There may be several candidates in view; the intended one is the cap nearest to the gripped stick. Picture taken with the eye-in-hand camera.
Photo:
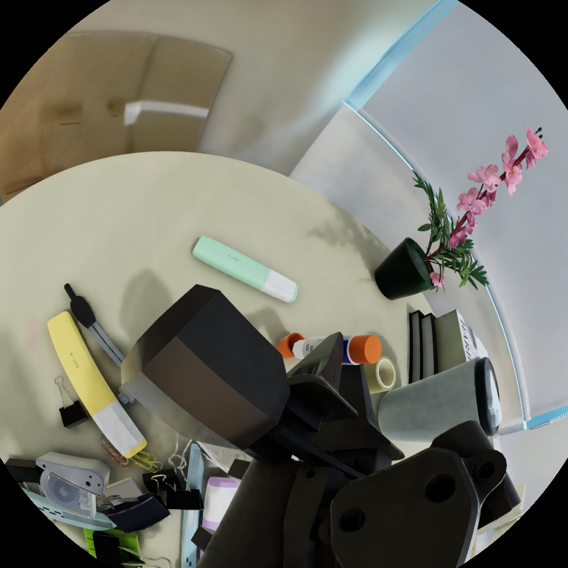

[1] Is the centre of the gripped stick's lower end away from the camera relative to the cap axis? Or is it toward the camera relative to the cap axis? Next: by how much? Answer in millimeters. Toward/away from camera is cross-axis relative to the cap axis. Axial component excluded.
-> Toward, 2 mm

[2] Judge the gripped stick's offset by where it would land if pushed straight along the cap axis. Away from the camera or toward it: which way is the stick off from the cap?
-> toward

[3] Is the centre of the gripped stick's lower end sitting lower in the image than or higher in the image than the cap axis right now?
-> Lower

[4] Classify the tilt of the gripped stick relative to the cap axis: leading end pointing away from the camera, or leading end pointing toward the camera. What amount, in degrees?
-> Away, 4°

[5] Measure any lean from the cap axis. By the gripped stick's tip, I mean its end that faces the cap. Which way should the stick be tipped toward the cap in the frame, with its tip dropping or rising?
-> dropping

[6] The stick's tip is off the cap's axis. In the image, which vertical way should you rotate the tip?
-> Down
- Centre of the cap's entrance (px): (297, 344)
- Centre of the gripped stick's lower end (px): (300, 349)
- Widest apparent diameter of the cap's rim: 20 px
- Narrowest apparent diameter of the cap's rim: 16 px
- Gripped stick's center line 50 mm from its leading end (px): (341, 349)
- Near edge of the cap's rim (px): (289, 347)
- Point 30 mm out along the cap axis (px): (318, 334)
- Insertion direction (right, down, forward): [-0.51, 0.44, 0.74]
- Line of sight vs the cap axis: 37°
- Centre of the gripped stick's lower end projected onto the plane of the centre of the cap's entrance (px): (297, 350)
